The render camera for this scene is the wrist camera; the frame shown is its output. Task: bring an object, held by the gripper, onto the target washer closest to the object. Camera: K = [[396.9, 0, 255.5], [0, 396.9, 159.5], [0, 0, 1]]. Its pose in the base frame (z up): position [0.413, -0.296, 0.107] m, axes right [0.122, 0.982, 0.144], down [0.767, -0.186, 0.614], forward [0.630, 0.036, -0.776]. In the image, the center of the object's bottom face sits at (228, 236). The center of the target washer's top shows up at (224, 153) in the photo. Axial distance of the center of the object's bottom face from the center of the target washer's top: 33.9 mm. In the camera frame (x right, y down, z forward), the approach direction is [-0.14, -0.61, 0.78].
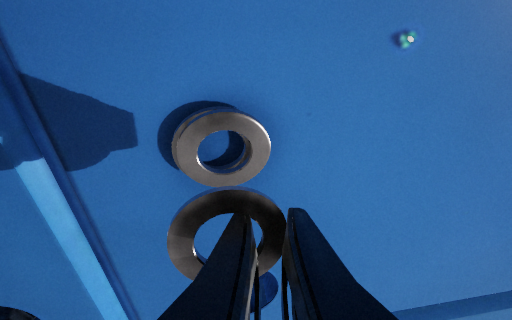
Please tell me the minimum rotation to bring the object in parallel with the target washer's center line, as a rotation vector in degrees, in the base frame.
[3, 10, 0]
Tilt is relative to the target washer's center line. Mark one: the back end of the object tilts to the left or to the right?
right
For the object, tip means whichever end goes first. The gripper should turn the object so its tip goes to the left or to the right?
So the tip goes to the right.
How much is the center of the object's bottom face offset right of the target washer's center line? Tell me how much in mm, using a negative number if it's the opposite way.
-2.0
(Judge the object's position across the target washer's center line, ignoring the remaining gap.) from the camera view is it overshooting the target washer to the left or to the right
to the left
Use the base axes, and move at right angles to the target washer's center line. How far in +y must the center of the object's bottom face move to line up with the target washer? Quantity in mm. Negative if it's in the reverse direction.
2.0
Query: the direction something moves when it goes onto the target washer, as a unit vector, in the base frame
[0.00, 0.00, -1.00]
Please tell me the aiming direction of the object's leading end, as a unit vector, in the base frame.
[0.18, -0.04, -0.98]
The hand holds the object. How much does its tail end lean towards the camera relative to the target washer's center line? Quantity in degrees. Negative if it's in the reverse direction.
10.4
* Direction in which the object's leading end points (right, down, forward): [-0.16, -0.46, 0.87]
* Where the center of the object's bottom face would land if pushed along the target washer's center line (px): (218, 154)
